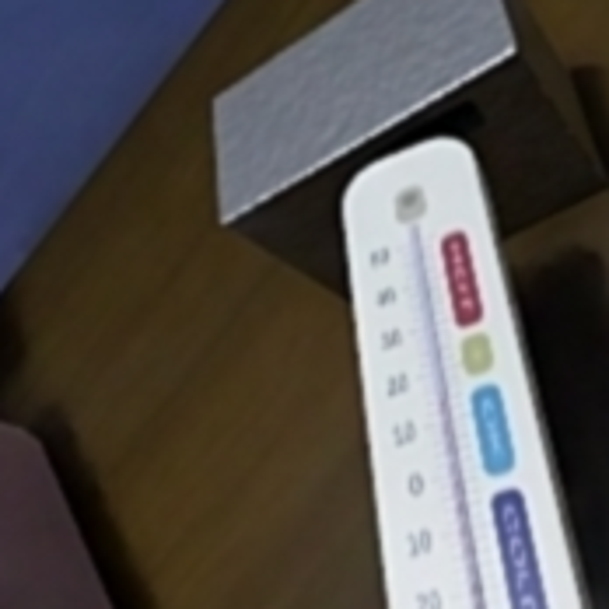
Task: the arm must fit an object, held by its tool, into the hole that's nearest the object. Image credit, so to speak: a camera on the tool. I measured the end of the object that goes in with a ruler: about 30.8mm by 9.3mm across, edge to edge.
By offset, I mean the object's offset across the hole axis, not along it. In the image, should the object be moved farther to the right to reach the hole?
Yes
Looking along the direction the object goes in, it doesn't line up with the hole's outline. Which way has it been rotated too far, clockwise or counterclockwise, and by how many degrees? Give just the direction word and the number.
clockwise 10
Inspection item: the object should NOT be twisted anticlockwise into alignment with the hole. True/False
False
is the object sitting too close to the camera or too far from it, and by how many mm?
too close to the camera, 7.0 mm
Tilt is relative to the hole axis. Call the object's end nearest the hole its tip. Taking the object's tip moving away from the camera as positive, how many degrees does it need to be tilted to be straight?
-4°
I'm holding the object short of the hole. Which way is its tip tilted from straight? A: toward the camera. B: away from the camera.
B
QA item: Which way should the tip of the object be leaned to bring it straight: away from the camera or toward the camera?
The tip should be leaned 4° toward the camera.
